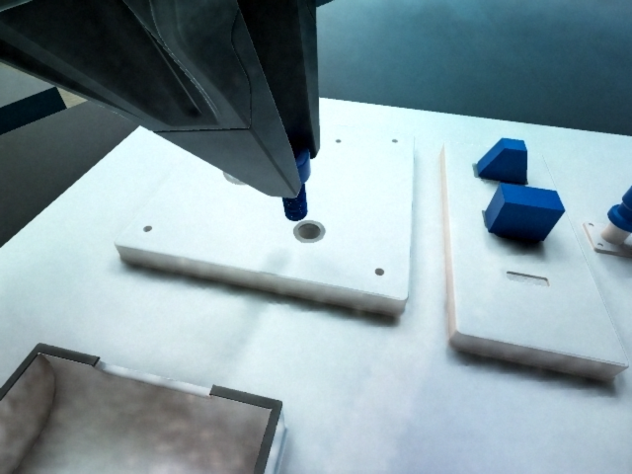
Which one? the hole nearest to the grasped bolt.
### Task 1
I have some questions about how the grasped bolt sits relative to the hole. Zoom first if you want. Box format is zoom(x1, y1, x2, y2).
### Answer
zoom(240, 160, 340, 260)
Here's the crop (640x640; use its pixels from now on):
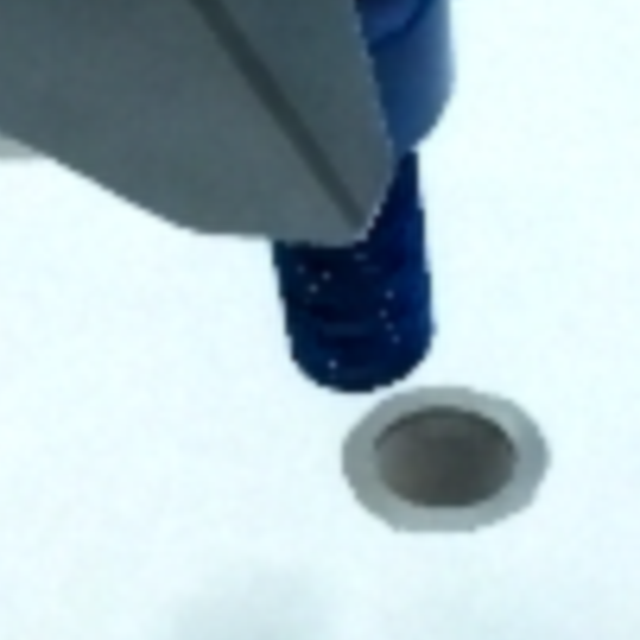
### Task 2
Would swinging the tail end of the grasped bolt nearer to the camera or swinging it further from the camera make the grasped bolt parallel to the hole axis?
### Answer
further
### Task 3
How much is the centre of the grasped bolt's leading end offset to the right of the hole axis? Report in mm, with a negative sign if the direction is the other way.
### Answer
-4.8
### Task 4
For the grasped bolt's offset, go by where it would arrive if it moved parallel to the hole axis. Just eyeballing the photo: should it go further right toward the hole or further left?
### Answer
It should go further right.
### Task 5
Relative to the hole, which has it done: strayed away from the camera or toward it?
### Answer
toward
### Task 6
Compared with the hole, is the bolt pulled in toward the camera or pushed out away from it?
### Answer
Pulled in
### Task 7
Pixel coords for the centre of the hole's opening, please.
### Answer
(444, 457)
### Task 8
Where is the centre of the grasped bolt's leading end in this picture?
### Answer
(361, 335)
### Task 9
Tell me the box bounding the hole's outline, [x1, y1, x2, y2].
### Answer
[372, 407, 515, 508]
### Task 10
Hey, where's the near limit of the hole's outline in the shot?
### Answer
(445, 509)
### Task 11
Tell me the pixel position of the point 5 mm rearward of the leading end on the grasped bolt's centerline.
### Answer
(353, 281)
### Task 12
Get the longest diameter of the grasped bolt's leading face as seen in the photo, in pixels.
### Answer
148 px
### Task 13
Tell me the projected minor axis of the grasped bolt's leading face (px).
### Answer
118 px
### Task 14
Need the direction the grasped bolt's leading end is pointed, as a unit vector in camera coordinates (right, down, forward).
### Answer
[0.04, 0.53, 0.85]
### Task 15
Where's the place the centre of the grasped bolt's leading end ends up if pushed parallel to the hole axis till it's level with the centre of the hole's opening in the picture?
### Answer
(364, 505)
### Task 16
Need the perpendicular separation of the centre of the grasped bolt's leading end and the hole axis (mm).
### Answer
6.3 mm
